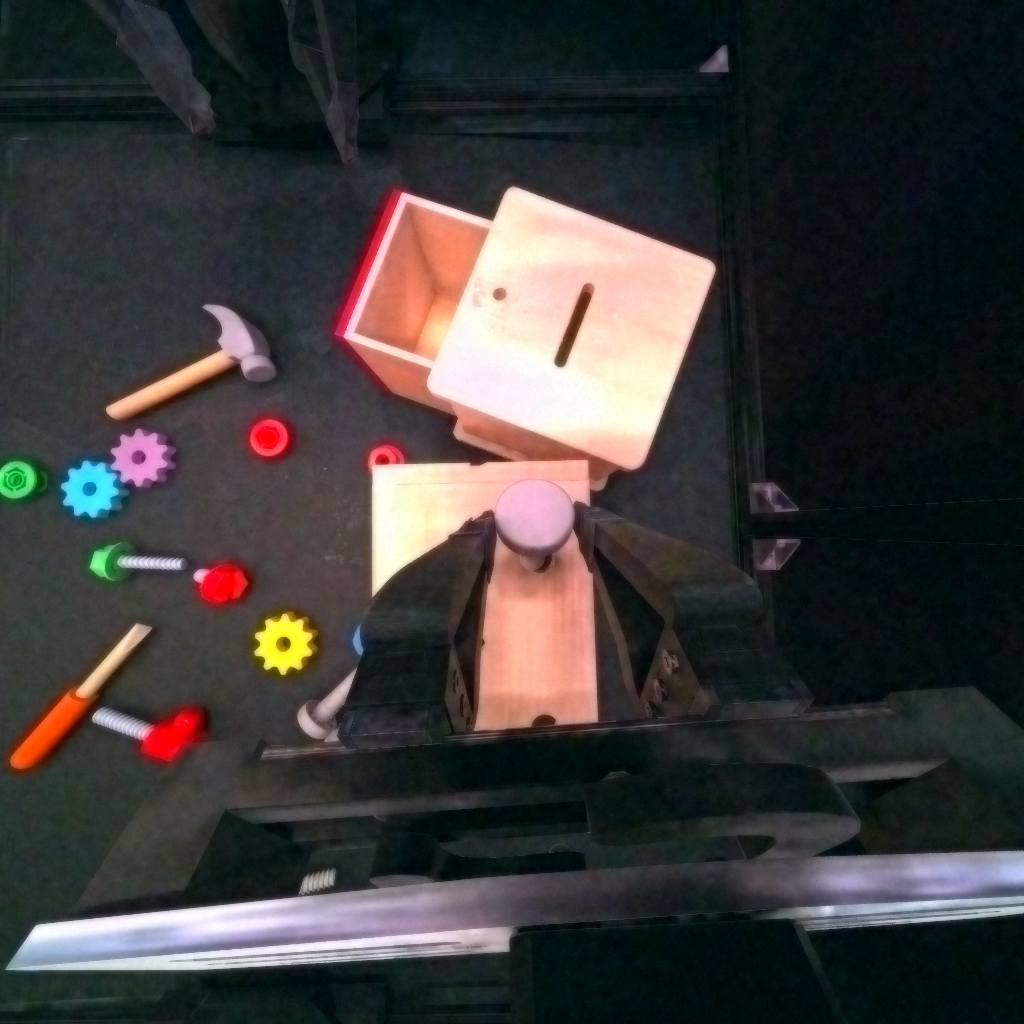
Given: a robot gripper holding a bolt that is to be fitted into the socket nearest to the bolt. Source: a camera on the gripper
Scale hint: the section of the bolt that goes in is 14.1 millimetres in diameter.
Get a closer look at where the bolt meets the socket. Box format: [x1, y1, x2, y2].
[460, 510, 610, 660]
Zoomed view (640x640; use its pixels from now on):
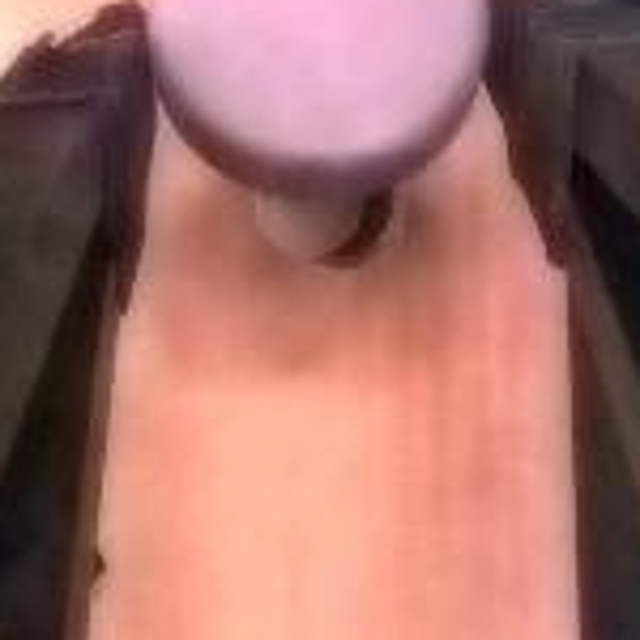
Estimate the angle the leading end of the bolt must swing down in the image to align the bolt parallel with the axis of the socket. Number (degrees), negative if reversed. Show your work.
Leading end at (308, 207)
50 mm back along its center line: (316, 28)
If it were straight, that would be at (342, 253)
The difference has a component of 222.7 px up in the image
At about 10.22 px/mm, that's 222.7 / 10.22 = 21.8 mm
Its back end leans asin(21.8 / 50) = 26° that way, so its leading end points down in the image
So: -26
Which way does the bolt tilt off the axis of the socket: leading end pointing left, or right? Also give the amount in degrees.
2° right
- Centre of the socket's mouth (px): (343, 206)
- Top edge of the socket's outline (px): (343, 144)
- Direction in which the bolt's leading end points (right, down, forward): [0.04, 0.48, 0.88]
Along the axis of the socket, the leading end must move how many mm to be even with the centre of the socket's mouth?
Hard to tell when looking along the axis: about 0 to 18 mm. A look from the side would settle it.
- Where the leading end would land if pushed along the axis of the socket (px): (306, 204)
